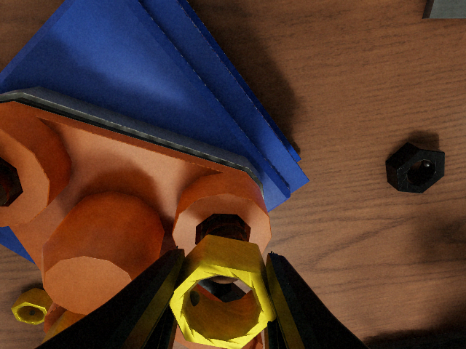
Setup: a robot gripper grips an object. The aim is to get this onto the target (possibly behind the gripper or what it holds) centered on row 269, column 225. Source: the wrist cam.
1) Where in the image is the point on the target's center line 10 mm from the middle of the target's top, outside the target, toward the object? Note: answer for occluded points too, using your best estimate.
(227, 292)
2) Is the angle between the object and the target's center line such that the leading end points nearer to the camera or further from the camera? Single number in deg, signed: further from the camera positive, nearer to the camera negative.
12
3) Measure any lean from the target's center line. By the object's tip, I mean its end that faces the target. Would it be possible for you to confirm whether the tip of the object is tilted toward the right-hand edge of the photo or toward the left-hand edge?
It is tilted toward the right-hand edge.
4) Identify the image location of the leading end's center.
(224, 274)
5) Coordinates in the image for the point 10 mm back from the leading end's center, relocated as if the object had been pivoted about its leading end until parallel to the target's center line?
(225, 299)
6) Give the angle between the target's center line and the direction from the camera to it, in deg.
47
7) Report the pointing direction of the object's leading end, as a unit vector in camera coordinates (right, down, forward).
[0.02, -0.27, 0.96]
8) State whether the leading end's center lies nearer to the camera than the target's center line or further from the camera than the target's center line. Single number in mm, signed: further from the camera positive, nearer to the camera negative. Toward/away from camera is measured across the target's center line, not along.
-2
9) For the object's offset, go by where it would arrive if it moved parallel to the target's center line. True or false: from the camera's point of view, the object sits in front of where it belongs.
True
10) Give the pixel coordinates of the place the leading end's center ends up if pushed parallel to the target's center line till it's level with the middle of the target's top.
(223, 264)
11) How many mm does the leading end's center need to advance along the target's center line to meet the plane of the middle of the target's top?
5 mm
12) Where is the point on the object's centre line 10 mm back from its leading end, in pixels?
(222, 294)
